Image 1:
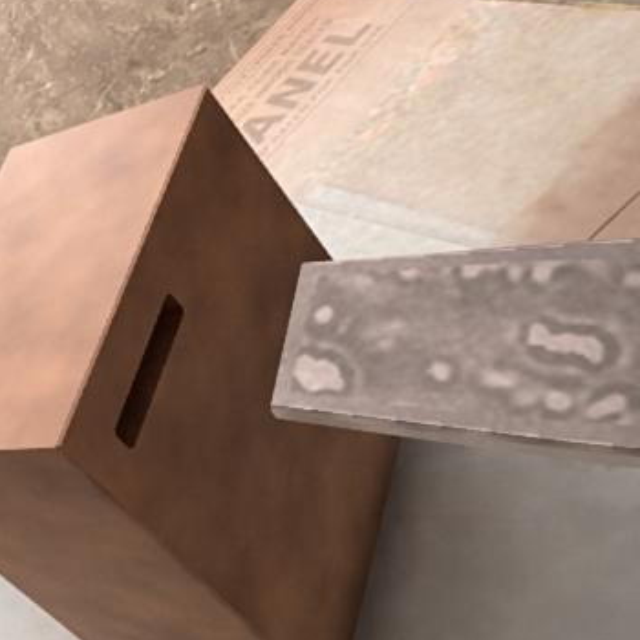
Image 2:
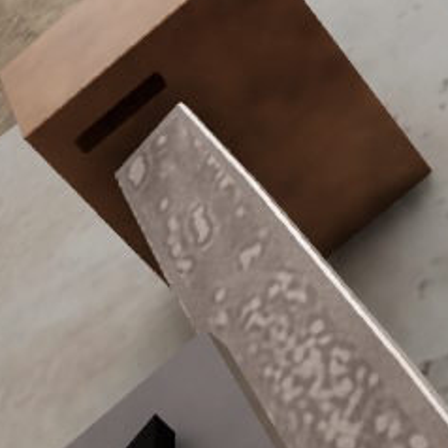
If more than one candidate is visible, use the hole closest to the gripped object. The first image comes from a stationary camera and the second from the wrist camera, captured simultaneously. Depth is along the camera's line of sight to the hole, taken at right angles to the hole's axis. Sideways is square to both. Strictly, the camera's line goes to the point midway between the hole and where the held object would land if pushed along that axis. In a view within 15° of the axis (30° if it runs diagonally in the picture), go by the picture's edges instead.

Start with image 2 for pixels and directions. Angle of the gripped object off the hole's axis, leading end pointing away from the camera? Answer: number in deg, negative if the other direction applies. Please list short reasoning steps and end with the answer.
If it were straight, the gripped object would be seen about 27° from end-on
It's seen about 40° from end-on
Its back end leans 40 - 27 = 13° away from the camera, so its leading end points toward the camera
=> -13
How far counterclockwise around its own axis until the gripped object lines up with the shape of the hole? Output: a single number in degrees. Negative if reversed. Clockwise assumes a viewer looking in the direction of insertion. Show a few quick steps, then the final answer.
Across its leading end, its midline runs from (118, 179) to (185, 104)
Matched to the hole, that would run from (112, 175) to (190, 109)
So it's rolled about 10° counterclockwise
=> -10
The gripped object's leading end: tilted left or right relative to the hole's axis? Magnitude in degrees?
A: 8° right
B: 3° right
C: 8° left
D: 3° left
D
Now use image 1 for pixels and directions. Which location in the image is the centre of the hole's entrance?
(150, 369)
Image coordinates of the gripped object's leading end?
(290, 339)
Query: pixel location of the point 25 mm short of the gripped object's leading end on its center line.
(531, 345)
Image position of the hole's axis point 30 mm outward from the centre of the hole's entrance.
(374, 344)
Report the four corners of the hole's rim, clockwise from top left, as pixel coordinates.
(168, 290), (185, 310), (132, 452), (113, 433)
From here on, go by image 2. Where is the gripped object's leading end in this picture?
(151, 142)
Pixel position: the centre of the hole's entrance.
(120, 113)
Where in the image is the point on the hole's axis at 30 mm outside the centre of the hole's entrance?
(153, 172)
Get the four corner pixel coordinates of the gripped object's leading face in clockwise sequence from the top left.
(179, 100), (190, 108), (123, 182), (112, 176)
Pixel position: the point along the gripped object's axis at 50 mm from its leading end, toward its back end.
(262, 300)
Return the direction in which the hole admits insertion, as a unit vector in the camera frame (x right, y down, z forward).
[-0.28, -0.45, 0.85]
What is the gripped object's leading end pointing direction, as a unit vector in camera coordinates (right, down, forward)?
[-0.41, -0.57, 0.71]
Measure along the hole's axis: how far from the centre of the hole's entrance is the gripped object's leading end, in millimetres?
19.1 mm
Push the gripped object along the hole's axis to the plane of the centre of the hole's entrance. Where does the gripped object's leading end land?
(130, 106)
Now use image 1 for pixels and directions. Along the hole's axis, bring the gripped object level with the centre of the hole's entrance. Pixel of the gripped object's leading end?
(157, 354)
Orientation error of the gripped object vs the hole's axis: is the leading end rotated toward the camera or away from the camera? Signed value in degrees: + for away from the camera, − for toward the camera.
-11
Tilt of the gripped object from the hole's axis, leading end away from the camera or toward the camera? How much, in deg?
toward, 11°
